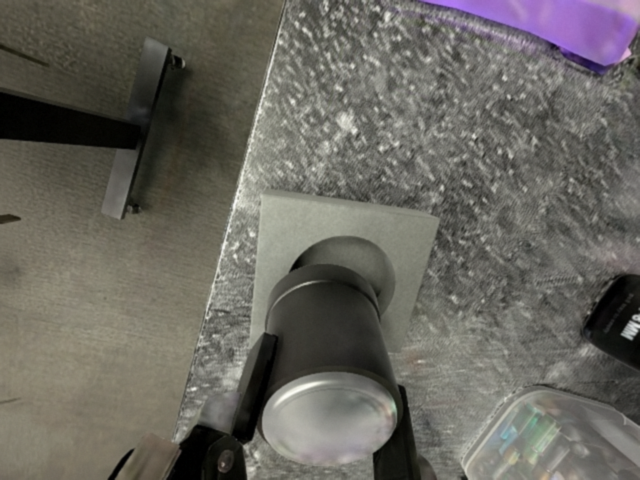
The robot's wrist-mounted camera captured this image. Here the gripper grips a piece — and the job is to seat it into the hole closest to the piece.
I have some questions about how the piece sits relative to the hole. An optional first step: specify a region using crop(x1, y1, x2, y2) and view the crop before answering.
crop(170, 170, 480, 480)
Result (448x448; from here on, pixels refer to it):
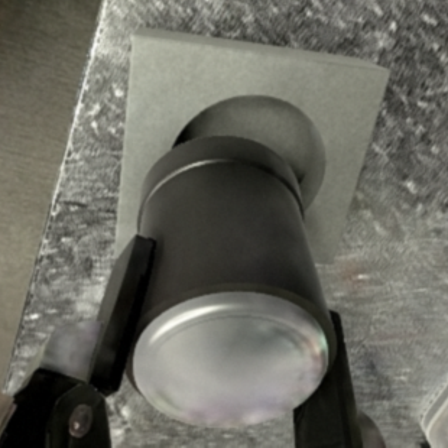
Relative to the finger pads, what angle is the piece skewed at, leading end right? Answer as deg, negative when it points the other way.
-1
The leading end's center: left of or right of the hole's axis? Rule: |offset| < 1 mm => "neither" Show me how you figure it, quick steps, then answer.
Leading end at [220, 205], hole at [248, 172]
Gap along the axis ≈ 10.0 mm
Pushed straight in, it lands at [217, 193]
Its miss has a component of 35.8 px left
Scale that way ≈ 2.03 px/mm
Offset = 35.8 / 2.03 = 17.6 mm
=> Left
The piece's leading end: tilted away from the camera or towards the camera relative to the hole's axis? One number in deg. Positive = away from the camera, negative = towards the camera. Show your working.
Leading end at [220, 205]
50 mm back along its center line: [227, 303]
If it were straight, that would be at [239, 292]
The difference has a component of 7.2 px away from the camera
At about 2.28 px/mm, that's 7.2 / 2.28 = 3.2 mm
Its back end leans asin(3.2 / 50) = 4° that way, so its leading end points towards the camera
=> -4
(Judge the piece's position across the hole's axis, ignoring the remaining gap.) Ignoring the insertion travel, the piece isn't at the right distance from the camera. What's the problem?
It's too far from the camera.
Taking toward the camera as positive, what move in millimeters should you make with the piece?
6.4 mm
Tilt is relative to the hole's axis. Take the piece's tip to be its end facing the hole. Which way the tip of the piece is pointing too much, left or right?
It points too much to the right.
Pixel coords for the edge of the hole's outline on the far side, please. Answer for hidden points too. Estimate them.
[266, 235]
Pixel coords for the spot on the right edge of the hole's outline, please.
[324, 148]
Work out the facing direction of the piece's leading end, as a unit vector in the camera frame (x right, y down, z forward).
[-0.04, -0.39, 0.92]
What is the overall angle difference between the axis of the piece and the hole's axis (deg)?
7°
